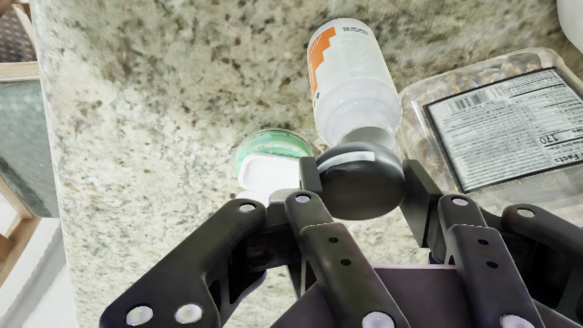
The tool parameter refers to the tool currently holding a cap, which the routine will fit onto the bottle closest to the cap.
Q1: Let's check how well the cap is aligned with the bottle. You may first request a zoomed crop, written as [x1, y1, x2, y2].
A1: [250, 60, 440, 250]
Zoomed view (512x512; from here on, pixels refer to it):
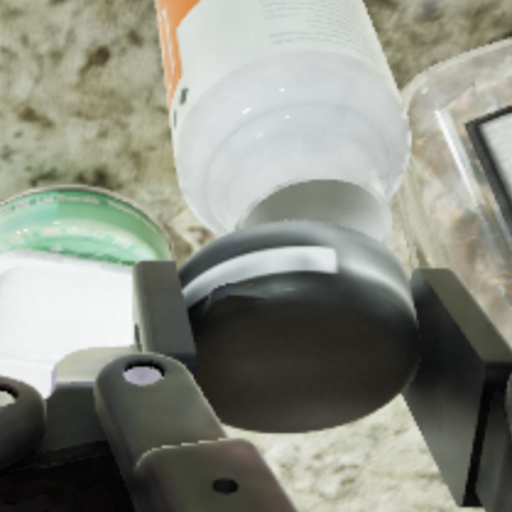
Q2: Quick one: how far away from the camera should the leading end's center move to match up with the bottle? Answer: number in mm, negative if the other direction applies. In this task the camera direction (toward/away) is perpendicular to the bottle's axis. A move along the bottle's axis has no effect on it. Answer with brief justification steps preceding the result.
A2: Leading end at (285, 300), bottle at (311, 235)
Gap along the axis ≈ 31.3 mm
Pushed straight on, it lands at (259, 178)
Its miss has a component of 67.6 px closer to the camera
Scale that way ≈ 3.79 px/mm
Offset = 67.6 / 3.79 = 17.8 mm
So: +17.8
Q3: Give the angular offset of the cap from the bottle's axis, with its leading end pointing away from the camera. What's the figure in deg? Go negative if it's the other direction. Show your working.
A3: Leading end at (285, 300)
10 mm back along its center line: (290, 349)
If it were straight, that would be at (295, 346)
The difference has a component of 2.4 px farther from the camera
At about 4.0 px/mm, that's 2.4 / 4.0 = 0.6 mm
Its rear end leans asin(0.6 / 10) = 3° that way, so its leading end points closer to the camera
So: -3
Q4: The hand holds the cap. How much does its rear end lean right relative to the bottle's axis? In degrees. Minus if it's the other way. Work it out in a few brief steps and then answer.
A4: Leading end at (285, 300)
10 mm back along its center line: (290, 349)
If it were straight, that would be at (295, 346)
The difference has a component of 5.2 px left
At about 6.32 px/mm, that's 5.2 / 6.32 = 0.8 mm
Its rear end leans asin(0.8 / 10) = 5° that way, so its leading end points right
So: -5
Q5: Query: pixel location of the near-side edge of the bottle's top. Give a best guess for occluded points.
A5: (299, 176)
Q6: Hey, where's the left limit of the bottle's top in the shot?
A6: (233, 254)
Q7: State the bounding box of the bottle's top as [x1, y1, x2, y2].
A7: [232, 174, 391, 290]
